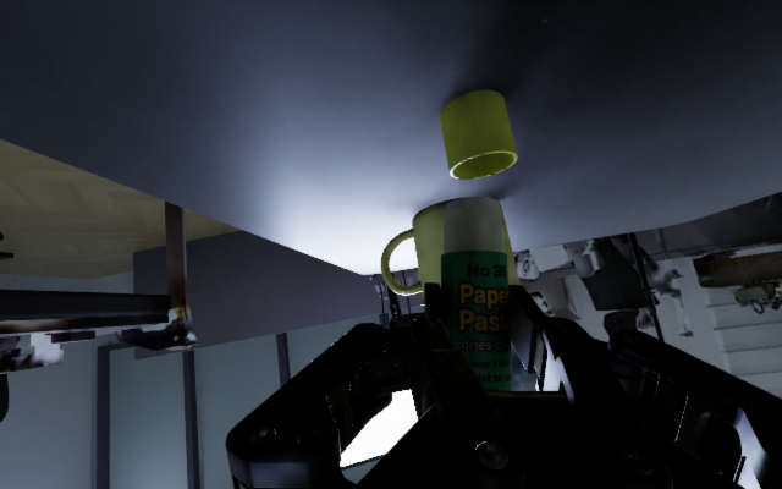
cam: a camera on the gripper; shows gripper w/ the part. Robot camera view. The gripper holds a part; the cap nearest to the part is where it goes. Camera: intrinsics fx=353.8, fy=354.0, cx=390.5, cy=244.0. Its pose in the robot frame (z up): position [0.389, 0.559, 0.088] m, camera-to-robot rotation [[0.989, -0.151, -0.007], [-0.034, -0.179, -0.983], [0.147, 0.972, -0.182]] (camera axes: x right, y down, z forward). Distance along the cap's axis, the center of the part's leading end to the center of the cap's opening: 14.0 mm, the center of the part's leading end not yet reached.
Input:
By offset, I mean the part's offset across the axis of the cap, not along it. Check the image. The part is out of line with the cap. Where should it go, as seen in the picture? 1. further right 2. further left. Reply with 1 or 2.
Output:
1
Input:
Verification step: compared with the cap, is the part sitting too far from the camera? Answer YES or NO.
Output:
YES
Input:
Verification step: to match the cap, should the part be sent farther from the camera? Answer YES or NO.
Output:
NO
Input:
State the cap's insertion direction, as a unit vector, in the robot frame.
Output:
[0.00, 0.00, -1.00]
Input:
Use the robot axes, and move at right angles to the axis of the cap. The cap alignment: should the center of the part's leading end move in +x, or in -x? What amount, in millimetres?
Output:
+x, 5.9 mm
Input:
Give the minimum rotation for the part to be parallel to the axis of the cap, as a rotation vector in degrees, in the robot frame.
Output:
[0, 10, 0]
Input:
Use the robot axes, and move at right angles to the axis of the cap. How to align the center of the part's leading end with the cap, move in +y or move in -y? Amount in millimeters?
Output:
+y, 9.6 mm
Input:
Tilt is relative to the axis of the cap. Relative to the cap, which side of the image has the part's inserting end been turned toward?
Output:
Right
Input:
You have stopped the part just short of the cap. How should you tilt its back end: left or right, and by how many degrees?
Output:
Right, 9°
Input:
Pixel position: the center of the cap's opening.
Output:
[483, 166]
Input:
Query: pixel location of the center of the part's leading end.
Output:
[472, 204]
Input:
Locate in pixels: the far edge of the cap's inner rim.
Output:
[484, 176]
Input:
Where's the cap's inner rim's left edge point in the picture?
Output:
[452, 174]
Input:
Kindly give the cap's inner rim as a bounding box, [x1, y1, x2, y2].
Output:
[452, 152, 514, 178]
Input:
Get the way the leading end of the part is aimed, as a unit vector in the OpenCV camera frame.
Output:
[0.02, -0.98, 0.18]
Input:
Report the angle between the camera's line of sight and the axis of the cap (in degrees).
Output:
70°
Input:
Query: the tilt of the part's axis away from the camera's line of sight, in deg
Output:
73°
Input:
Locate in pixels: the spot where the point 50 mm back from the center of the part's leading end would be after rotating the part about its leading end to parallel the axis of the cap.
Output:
[493, 310]
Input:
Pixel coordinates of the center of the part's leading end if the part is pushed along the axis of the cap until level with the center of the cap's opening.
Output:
[466, 176]
